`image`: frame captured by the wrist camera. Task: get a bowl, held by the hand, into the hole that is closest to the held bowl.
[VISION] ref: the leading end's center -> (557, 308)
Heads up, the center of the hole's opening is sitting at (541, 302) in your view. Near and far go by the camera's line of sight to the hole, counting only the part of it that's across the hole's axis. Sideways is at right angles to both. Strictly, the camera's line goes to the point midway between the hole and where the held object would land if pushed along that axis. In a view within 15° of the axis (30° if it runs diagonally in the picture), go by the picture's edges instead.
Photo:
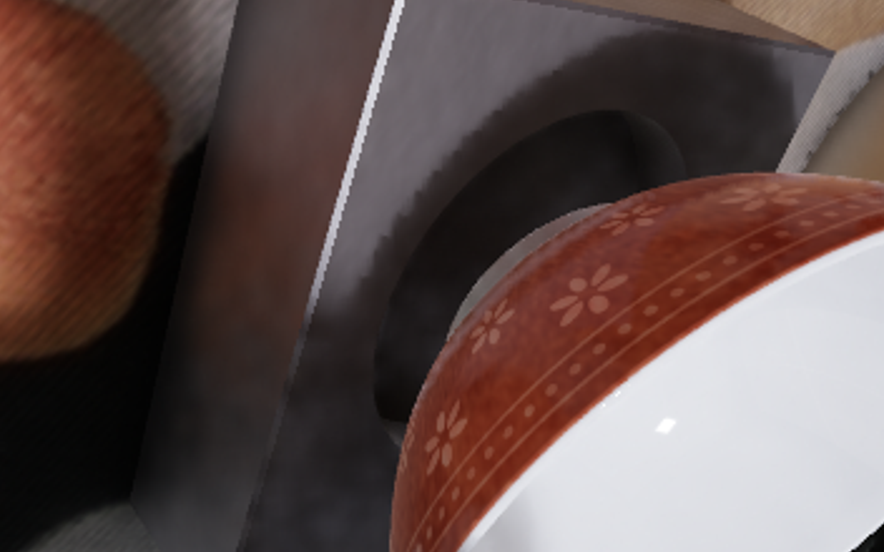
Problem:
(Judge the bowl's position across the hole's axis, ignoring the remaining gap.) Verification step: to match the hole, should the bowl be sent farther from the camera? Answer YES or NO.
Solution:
YES
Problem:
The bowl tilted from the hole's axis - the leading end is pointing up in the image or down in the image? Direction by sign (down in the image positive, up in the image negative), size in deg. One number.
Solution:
-10.1
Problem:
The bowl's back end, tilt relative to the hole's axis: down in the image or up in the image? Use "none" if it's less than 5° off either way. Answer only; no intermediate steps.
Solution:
down
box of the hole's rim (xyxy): [373, 110, 687, 463]
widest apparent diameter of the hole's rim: 413 px
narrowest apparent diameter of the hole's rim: 232 px
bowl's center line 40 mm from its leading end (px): (699, 477)
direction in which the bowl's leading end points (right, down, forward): [-0.45, -0.68, 0.58]
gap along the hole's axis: 6.4 mm
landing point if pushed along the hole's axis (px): (533, 290)
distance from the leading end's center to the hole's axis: 4.2 mm
